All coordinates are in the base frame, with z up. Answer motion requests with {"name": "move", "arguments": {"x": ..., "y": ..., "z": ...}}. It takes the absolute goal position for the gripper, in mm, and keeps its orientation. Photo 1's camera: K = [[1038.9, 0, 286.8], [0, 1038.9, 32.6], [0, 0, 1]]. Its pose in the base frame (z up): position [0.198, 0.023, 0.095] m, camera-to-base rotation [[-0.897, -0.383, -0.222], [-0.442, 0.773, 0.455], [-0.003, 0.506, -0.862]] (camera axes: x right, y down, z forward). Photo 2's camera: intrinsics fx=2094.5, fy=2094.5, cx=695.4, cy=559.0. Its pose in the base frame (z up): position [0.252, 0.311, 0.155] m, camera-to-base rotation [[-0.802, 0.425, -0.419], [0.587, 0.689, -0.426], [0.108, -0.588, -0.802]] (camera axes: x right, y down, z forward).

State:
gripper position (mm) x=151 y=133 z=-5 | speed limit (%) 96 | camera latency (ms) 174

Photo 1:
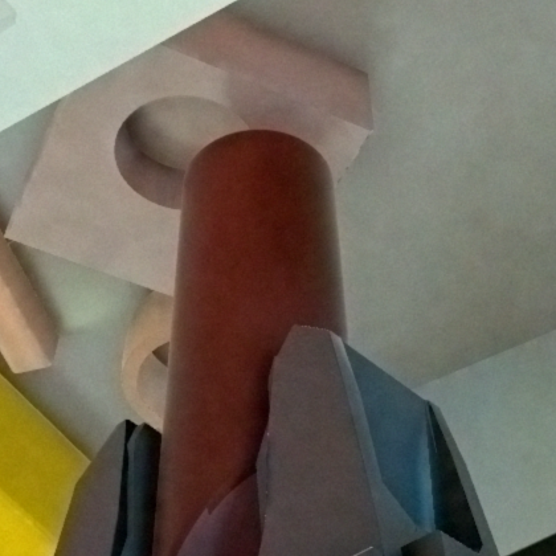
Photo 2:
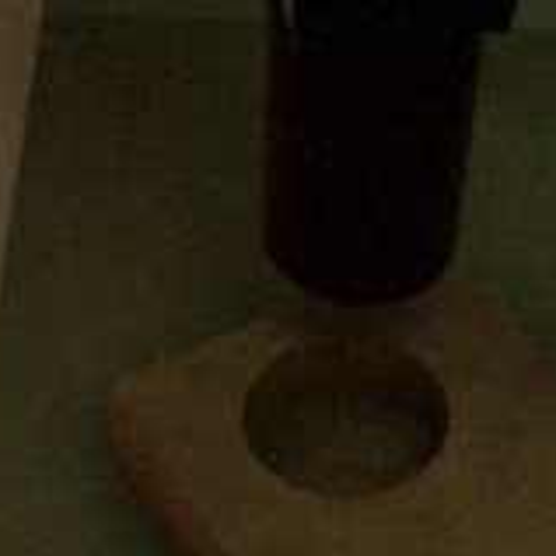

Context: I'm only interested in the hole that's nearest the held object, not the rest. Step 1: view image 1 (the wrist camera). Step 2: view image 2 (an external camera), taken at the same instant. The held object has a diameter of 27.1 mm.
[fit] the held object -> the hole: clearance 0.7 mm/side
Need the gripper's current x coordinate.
151
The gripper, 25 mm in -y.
{"name": "move", "arguments": {"x": 151, "y": 108, "z": -5}}
